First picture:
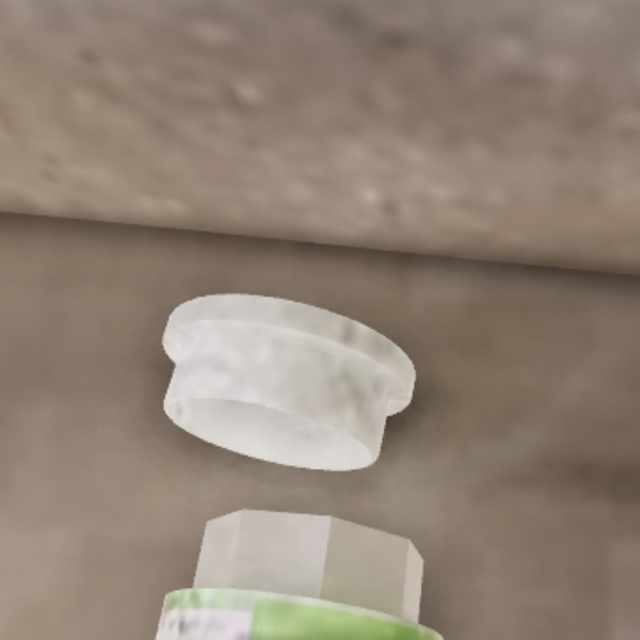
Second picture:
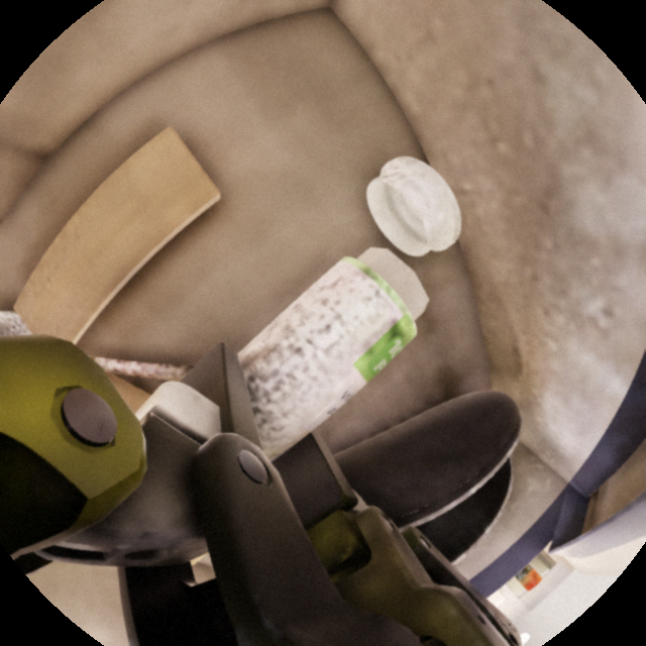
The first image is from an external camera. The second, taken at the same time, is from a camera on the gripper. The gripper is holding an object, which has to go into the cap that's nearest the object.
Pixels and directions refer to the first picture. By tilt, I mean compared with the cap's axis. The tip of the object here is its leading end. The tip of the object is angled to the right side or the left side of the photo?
It is angled to the left side.
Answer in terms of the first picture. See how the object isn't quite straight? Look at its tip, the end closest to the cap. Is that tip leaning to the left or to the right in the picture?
Left
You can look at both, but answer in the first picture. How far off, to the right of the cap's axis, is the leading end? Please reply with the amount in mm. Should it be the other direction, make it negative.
8
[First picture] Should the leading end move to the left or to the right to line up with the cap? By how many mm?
8 mm left
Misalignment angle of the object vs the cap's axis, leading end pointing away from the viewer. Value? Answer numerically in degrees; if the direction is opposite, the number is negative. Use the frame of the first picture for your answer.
4
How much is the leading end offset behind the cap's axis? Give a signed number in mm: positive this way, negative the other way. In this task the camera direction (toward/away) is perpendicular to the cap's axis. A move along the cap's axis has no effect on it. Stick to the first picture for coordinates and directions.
-14
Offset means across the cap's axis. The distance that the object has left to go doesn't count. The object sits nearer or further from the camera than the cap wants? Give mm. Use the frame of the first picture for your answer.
Nearer, 14 mm.
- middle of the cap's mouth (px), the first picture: x=270, y=435
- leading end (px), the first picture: x=316, y=540
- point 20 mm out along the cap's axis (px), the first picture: x=230, y=596
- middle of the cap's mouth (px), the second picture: x=395, y=219
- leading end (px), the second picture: x=398, y=279
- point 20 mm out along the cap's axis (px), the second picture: x=346, y=252
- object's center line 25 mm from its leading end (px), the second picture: x=332, y=338
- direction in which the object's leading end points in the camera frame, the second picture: [0.75, -0.66, 0.05]
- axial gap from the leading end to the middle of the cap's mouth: 13 mm
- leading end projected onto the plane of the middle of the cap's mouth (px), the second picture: x=430, y=254
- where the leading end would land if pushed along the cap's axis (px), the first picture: x=341, y=422
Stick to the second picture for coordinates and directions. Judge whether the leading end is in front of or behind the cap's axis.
in front
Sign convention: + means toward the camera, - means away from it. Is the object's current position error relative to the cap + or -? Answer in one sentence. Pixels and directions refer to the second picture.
The error is +.
